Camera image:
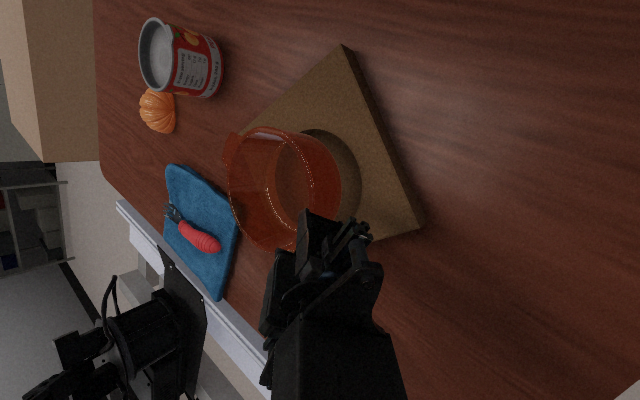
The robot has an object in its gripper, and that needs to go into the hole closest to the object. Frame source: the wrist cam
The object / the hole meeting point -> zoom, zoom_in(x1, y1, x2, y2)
zoom_in(230, 60, 410, 240)
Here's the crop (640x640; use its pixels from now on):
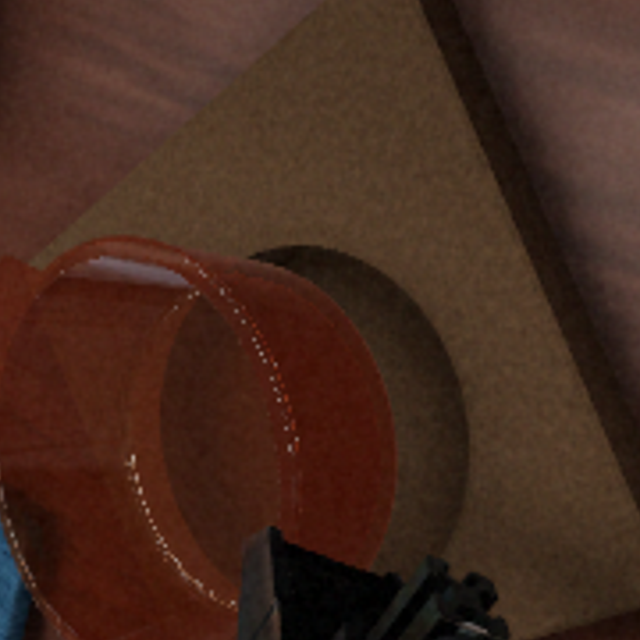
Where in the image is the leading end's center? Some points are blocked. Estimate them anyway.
[249, 448]
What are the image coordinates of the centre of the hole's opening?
[297, 440]
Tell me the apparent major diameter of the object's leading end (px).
362 px
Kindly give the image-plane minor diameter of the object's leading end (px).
269 px
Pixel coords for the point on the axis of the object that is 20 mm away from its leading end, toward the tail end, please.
[185, 458]
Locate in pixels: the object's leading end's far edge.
[132, 474]
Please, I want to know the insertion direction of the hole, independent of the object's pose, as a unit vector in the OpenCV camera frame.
[0.57, -0.18, 0.80]
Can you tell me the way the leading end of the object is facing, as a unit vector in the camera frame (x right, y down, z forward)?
[0.60, -0.14, 0.78]
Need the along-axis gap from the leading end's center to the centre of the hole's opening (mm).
11 mm
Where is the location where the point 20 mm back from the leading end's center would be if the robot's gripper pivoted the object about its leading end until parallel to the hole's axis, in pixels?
[188, 461]
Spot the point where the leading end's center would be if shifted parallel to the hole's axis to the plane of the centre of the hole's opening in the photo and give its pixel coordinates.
[279, 442]
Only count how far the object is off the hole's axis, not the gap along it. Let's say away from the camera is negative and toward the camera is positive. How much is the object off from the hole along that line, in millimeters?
-5 mm
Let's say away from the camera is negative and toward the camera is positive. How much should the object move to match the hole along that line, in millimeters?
+5 mm
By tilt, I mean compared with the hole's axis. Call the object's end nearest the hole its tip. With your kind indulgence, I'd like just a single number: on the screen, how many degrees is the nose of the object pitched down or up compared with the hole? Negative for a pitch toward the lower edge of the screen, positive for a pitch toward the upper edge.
-2°
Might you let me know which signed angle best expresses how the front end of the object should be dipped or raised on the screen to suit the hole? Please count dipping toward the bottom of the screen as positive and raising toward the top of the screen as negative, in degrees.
-2°
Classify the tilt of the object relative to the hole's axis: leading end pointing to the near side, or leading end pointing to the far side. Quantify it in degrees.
Near side, 2 degrees
